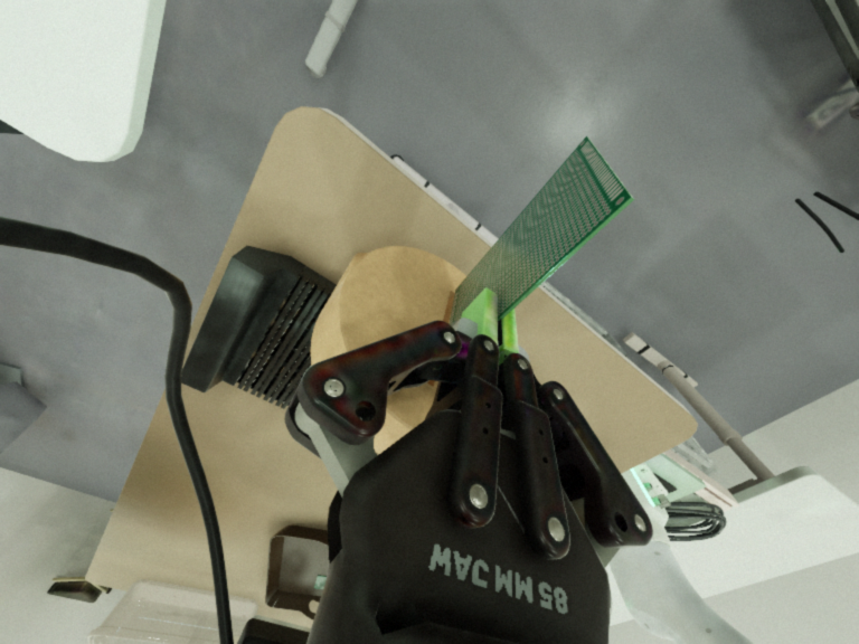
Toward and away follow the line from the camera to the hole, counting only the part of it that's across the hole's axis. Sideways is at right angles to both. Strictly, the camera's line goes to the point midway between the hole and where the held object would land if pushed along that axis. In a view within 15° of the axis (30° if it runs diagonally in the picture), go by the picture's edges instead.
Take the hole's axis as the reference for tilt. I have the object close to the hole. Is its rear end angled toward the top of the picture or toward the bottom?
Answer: Top
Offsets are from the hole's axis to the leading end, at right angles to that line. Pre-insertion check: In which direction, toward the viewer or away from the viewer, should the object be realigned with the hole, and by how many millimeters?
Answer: Toward the viewer, 2.7 mm
